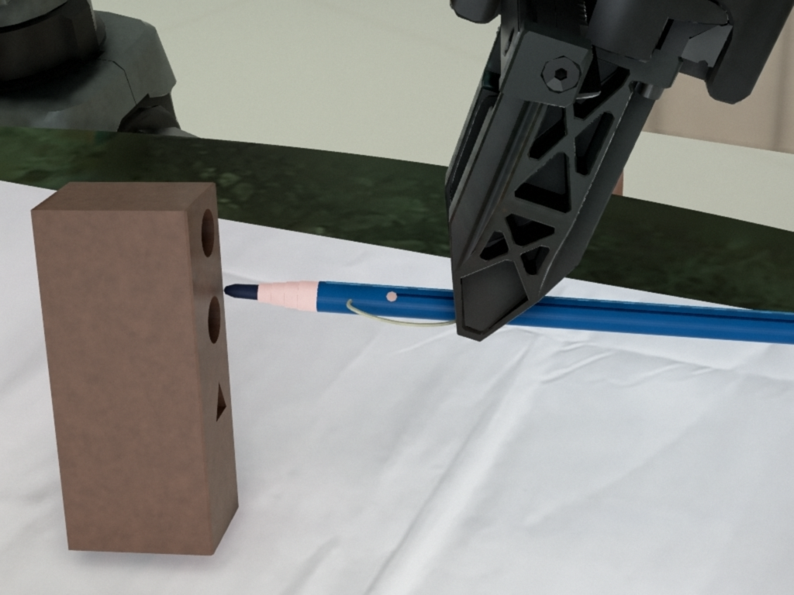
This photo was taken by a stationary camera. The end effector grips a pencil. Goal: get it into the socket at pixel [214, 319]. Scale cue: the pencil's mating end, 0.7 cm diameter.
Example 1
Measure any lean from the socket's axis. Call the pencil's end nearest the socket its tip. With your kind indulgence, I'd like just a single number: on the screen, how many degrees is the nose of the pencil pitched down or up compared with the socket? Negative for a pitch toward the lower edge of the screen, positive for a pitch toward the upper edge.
+3°

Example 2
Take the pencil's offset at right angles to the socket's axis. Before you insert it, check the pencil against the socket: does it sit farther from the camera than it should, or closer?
Farther

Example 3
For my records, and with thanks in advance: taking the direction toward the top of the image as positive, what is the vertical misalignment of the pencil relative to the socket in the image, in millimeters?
+7 mm

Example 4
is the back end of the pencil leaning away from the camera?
yes
